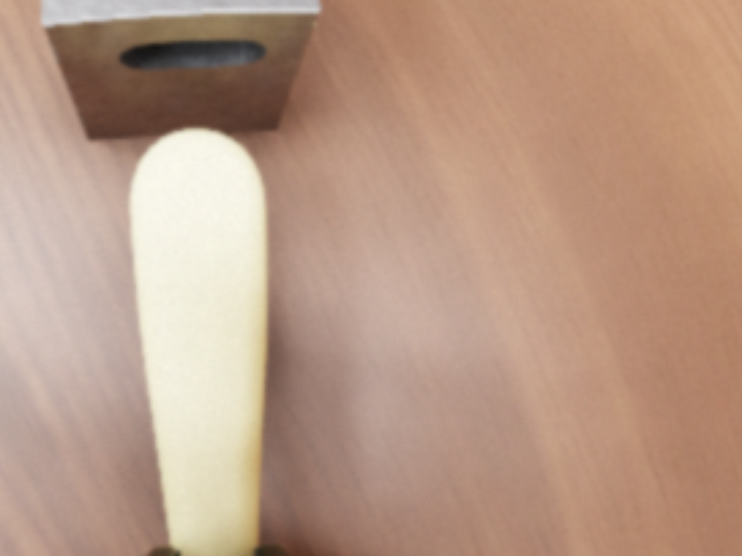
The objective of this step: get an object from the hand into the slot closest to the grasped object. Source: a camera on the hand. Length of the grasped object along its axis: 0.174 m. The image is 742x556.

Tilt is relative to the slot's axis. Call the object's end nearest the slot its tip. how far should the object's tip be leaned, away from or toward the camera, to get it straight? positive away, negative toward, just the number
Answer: -4°
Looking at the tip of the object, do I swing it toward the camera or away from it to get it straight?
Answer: Toward
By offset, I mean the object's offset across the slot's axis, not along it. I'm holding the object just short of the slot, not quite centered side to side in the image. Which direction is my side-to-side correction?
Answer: Rightward.
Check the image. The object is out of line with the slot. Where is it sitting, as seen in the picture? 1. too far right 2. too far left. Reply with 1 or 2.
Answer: 2
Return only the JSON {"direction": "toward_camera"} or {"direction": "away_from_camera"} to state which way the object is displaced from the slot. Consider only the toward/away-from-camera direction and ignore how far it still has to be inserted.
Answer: {"direction": "away_from_camera"}
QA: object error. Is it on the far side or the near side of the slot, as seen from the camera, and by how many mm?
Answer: Far side, 13 mm
